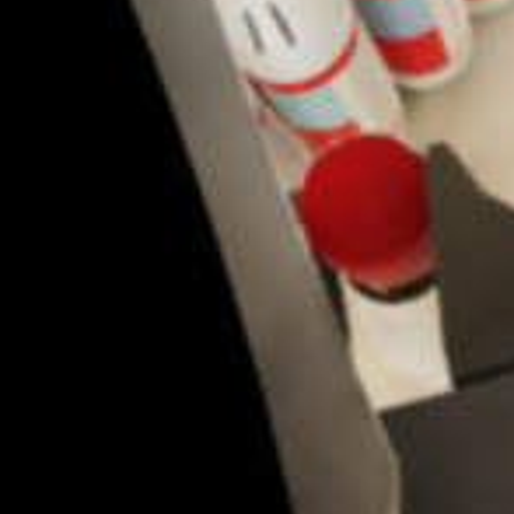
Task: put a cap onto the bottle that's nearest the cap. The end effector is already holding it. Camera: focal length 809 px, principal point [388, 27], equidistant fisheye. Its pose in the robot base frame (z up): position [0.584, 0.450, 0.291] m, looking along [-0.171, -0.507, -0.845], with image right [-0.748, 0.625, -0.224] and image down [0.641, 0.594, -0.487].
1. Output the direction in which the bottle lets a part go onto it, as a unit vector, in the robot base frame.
[0.00, 0.00, -1.00]
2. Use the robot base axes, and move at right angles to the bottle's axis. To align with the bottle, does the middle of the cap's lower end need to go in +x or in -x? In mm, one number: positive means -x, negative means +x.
-2
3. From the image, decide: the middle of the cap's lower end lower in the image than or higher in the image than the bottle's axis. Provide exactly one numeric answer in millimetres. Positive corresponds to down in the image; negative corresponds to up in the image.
-5
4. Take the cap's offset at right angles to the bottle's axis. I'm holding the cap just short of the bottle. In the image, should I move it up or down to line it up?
down
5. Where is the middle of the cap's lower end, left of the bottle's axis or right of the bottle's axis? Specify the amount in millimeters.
1 mm left
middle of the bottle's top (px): [394, 247]
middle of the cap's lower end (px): [386, 219]
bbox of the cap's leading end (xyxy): [320, 155, 454, 287]
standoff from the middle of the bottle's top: 3 mm
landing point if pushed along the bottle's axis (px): [389, 223]
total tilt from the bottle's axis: 3°
